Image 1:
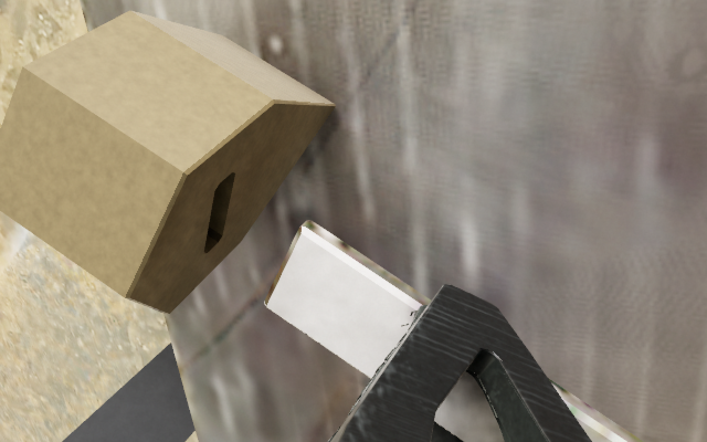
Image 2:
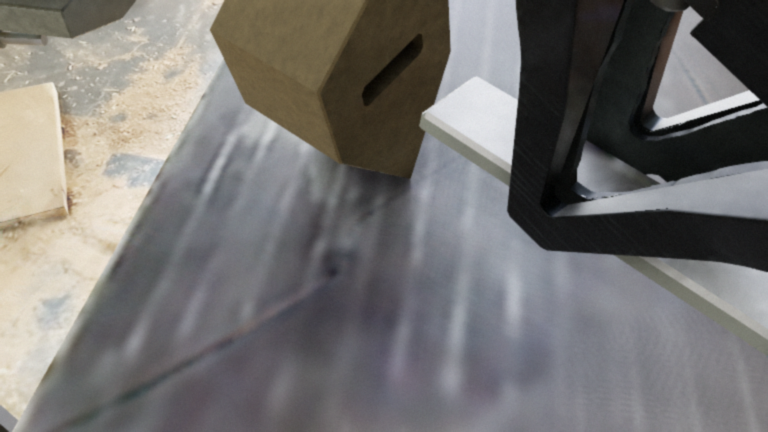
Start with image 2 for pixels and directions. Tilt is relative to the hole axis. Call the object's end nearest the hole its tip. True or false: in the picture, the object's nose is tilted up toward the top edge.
True

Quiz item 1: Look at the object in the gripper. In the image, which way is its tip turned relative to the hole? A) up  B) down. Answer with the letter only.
A

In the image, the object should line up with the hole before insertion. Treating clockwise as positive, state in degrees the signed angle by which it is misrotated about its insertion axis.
+18°

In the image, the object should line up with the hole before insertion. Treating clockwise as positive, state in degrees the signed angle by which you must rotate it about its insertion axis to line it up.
-18°

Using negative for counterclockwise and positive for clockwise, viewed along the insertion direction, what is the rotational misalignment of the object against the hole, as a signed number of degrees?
+18°
